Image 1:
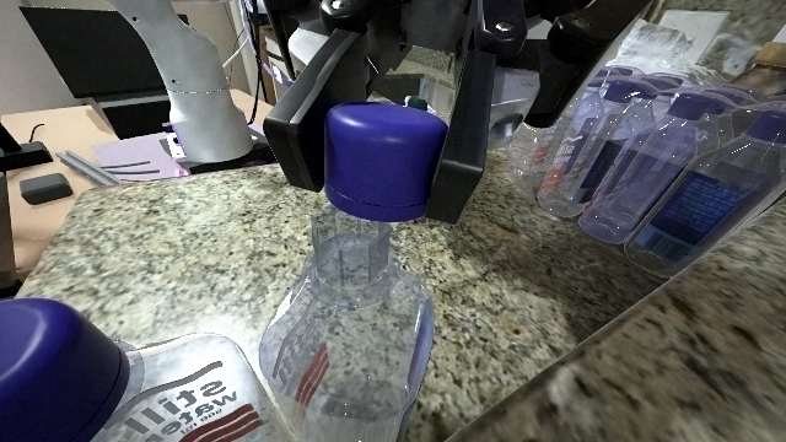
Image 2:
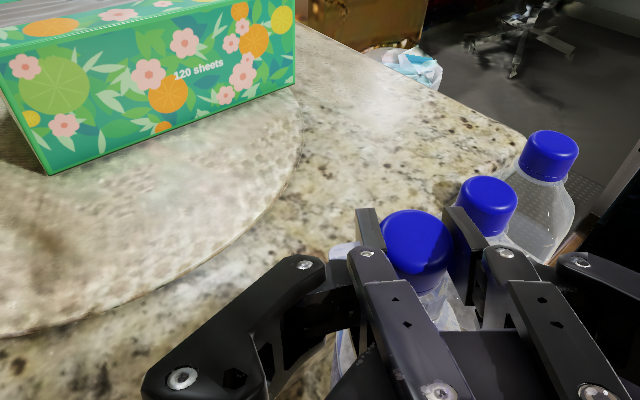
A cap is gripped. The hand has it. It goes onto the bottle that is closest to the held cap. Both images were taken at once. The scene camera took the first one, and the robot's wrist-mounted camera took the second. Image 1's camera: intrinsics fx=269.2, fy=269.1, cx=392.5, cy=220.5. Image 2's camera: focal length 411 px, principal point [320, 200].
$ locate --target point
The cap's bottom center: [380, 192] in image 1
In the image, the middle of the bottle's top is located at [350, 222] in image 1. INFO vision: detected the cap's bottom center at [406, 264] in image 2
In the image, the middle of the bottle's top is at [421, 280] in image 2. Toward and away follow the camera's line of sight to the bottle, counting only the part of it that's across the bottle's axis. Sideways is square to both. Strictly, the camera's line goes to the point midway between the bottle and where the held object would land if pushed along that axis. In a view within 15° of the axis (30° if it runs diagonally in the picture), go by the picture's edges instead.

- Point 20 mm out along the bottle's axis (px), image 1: [347, 160]
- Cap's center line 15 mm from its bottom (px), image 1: [387, 136]
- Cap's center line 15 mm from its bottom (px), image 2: [413, 244]
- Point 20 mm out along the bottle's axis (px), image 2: [431, 250]
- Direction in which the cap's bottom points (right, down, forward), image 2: [0.00, 0.64, 0.77]
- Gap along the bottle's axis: 11.6 mm
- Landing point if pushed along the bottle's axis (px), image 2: [401, 281]
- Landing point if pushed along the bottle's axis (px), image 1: [379, 226]
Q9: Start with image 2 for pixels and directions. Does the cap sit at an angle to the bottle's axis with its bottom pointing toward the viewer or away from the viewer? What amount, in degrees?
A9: 6.9° away
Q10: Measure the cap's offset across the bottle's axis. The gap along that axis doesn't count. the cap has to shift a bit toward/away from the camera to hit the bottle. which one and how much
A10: away, 4.4 mm
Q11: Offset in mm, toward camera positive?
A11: 4.4 mm
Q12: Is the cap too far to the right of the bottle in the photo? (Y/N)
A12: N
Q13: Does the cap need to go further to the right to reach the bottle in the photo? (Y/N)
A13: Y
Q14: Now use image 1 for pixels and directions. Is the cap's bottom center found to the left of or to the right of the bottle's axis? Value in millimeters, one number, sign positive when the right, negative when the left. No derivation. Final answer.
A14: 8.5
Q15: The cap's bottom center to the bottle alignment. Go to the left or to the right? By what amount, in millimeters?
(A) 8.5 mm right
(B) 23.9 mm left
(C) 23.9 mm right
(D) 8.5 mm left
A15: D
